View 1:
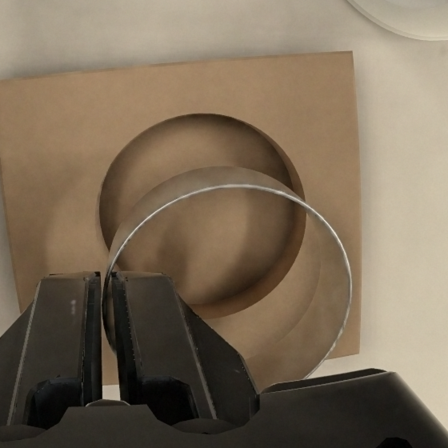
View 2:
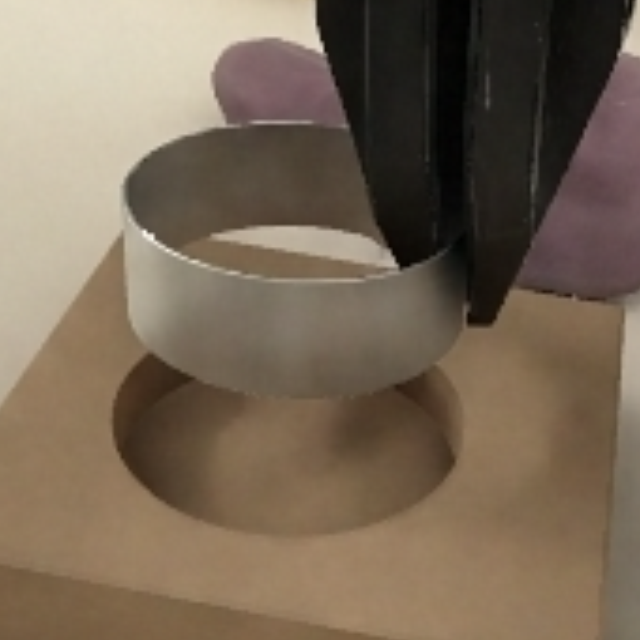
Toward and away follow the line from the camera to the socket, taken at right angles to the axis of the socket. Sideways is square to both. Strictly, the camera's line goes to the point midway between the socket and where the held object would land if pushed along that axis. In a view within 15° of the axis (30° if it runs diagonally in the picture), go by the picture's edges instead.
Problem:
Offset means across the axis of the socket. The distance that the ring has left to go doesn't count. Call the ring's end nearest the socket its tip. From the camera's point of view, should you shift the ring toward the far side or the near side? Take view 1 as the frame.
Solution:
The near side

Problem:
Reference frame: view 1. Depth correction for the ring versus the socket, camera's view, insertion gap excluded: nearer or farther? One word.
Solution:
nearer

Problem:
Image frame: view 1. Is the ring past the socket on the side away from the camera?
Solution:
Yes

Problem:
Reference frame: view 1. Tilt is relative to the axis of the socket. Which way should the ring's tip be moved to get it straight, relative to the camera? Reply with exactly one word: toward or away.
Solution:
away

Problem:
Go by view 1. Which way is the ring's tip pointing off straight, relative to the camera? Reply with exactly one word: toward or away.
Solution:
toward
